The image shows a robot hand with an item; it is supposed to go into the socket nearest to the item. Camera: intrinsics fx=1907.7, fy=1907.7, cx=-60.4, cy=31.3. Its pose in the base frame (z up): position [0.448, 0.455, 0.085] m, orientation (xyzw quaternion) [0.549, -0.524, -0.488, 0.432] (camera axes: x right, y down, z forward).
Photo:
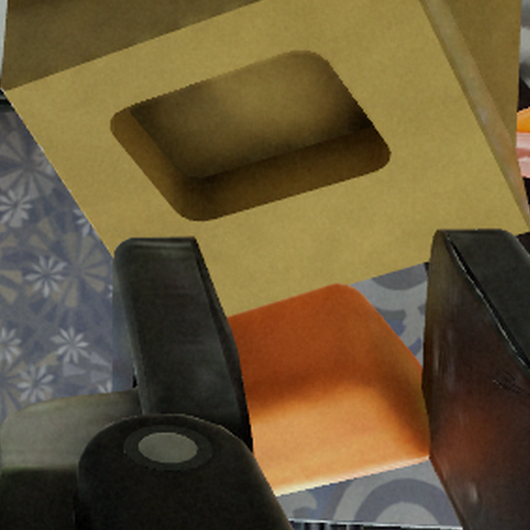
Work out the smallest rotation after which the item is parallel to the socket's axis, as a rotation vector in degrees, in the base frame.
[-1, 3, 1]

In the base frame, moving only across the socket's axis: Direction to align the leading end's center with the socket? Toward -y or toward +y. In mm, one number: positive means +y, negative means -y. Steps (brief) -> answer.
Move to the right ≈ -2.2 mm, along [0.15, -0.98, -0.13]
Move away from the viewer ≈ 0.0 mm, along [-0.73, -0.20, 0.66]
y: -2.2 × -0.98 + 0.0 × -0.2 = 2.2 mm
So: 2.2

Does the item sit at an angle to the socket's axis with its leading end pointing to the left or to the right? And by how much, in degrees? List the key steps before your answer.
Leading end at x=287, y=345
10 mm back along its center line: x=296, y=431
If it were straight, that would be at x=294, y=427
The difference has a component of 1.1 px to the right
At about 11.02 px/mm, that's 1.1 / 11.02 = 0.1 mm
Its tail end leans asin(0.1 / 10) = 1° that way, so its leading end points to the left
So: Left, 1 degree

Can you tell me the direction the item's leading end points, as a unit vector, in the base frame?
[-0.63, 0.02, -0.77]

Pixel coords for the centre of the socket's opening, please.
x=249, y=140

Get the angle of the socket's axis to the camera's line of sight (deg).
42 degrees

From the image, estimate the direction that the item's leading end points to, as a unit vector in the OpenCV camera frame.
[0.06, -0.67, 0.74]

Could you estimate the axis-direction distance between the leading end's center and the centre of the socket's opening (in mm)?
29.7 mm

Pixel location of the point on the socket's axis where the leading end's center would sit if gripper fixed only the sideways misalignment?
x=264, y=347

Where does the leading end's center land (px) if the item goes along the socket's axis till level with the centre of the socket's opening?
x=270, y=138
